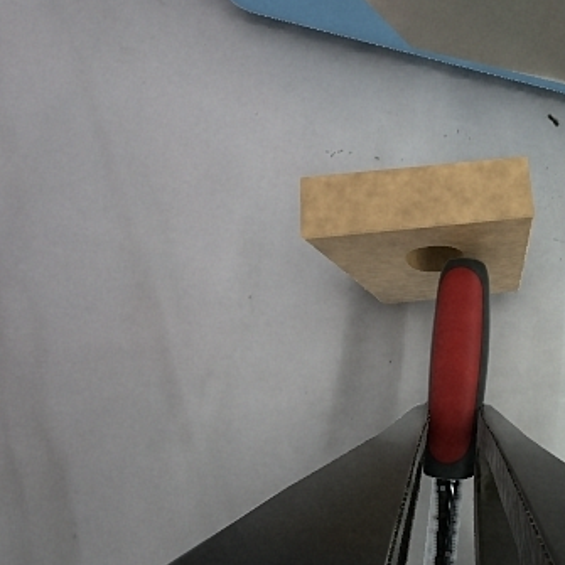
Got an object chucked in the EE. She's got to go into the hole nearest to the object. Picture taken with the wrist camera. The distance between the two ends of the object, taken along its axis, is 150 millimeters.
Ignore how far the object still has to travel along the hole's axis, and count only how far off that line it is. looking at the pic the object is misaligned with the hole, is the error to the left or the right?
to the right
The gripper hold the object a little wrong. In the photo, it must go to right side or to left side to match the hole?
Left side
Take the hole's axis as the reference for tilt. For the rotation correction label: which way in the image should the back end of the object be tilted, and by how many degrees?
Right, 10°
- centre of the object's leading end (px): [466, 260]
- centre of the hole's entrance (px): [436, 260]
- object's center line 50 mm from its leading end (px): [452, 412]
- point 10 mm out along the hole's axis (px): [438, 288]
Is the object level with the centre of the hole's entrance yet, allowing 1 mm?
yes
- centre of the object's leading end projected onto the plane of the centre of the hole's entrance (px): [466, 258]
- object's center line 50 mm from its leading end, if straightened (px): [481, 412]
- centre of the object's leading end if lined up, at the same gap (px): [436, 262]
